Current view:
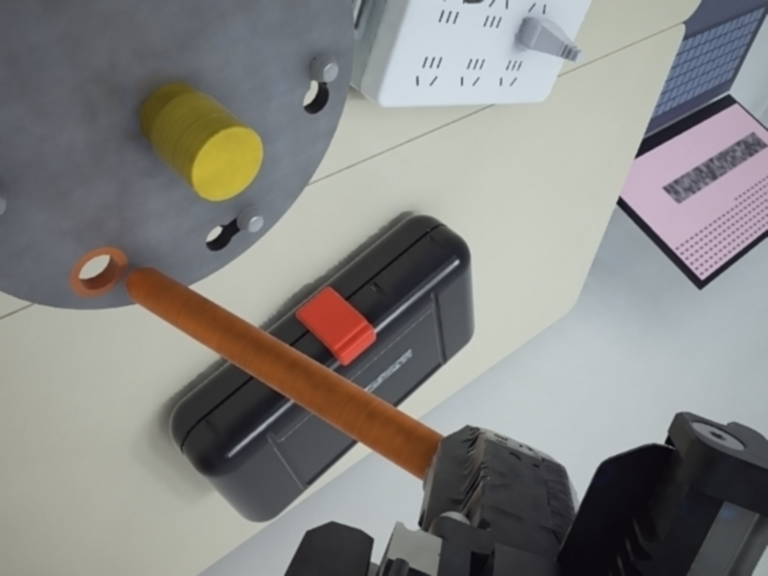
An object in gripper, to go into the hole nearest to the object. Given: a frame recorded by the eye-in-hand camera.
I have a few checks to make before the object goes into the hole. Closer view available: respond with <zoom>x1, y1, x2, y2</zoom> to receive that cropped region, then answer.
<zoom>30, 180, 260, 410</zoom>
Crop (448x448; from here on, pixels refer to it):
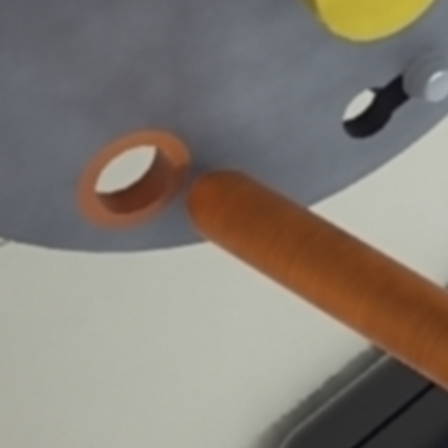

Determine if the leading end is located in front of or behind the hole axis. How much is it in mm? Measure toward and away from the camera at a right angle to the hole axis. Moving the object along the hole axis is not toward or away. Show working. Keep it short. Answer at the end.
Leading end at (208, 195), hole at (135, 180)
Gap along the axis ≈ 4.5 mm
Pushed straight in, it lands at (194, 179)
Its miss has a component of 35.0 px away from the viewer
Scale that way ≈ 4.54 px/mm
Offset = 35.0 / 4.54 = 7.7 mm
So: 7.7 mm behind

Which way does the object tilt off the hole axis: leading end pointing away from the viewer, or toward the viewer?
away

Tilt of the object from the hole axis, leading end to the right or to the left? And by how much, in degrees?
13° left

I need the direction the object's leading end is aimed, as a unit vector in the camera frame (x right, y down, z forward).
[-0.80, -0.40, 0.44]

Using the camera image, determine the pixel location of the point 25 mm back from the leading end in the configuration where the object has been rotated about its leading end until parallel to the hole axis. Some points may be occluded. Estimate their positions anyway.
(292, 289)
